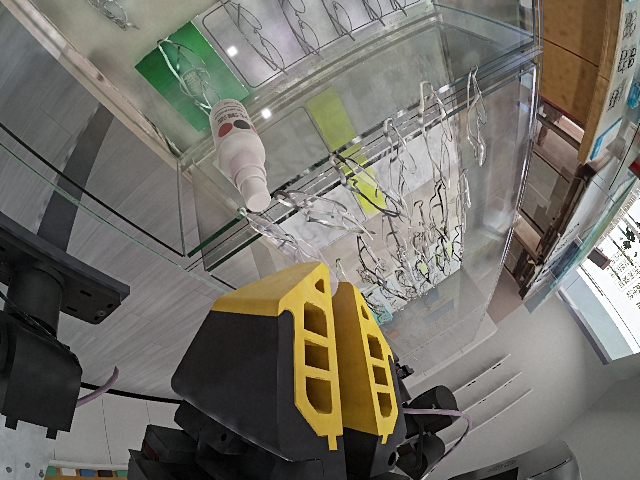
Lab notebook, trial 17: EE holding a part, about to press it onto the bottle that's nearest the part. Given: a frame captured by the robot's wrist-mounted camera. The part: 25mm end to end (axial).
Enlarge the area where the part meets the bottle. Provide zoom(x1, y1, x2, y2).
zoom(210, 170, 320, 280)
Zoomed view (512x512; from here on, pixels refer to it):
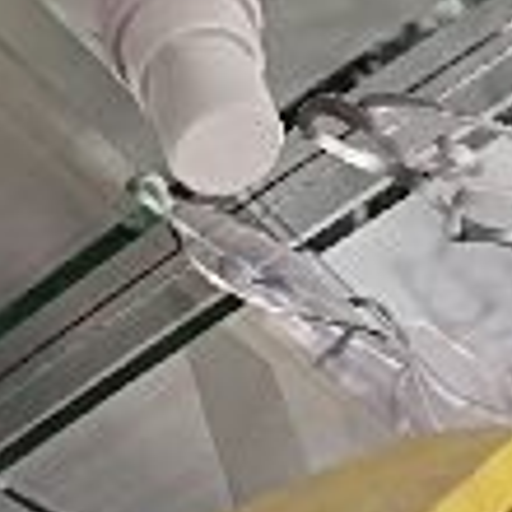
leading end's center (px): [422, 394]
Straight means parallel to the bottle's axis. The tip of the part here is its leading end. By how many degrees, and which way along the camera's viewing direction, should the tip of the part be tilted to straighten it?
12° toward the camera
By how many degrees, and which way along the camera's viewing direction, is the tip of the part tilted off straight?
12° away from the camera
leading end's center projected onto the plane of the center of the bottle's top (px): [333, 199]
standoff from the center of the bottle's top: 0.0296 m
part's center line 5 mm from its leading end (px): [439, 424]
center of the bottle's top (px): [227, 152]
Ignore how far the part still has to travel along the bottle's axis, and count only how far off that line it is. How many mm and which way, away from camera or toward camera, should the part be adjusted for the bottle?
12.5 mm toward the camera.
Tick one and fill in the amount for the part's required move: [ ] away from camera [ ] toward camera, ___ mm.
Toward camera, 12.5 mm
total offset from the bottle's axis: 0.0152 m
